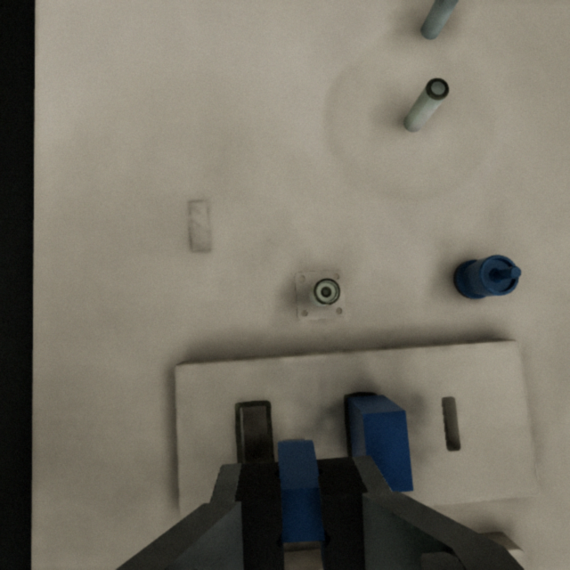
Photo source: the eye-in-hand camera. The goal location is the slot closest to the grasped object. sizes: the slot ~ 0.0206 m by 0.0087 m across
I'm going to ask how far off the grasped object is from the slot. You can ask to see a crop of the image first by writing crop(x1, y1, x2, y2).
crop(140, 320, 390, 570)
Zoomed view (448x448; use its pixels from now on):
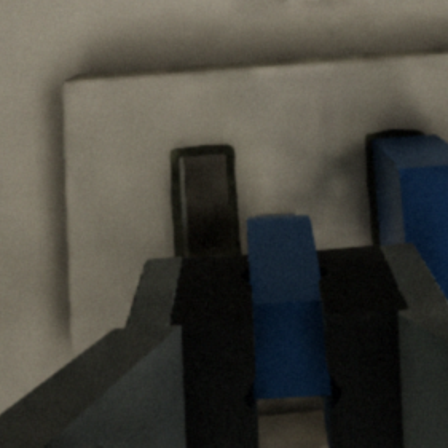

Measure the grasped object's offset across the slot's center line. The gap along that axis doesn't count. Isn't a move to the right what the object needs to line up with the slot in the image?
No

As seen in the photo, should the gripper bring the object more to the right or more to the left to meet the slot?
It should bring it more to the left.

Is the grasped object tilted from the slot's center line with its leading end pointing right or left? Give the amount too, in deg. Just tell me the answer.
1° right

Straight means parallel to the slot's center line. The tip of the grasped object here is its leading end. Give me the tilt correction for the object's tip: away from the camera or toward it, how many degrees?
Toward the camera, 9°

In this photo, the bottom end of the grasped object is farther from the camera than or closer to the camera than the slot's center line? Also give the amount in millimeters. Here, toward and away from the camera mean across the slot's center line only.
6 mm farther

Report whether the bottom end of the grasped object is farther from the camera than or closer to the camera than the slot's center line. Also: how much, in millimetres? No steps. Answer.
6 mm farther
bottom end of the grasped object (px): (278, 276)
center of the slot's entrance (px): (205, 213)
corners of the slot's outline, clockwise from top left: (178, 156), (226, 153), (233, 271), (184, 276)
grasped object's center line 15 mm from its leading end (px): (284, 311)
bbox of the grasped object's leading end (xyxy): [255, 212, 301, 343]
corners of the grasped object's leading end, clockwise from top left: (255, 214), (294, 212), (301, 340), (260, 343)
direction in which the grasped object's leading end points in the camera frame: [-0.02, 0.25, 0.97]
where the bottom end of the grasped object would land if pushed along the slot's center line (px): (274, 249)
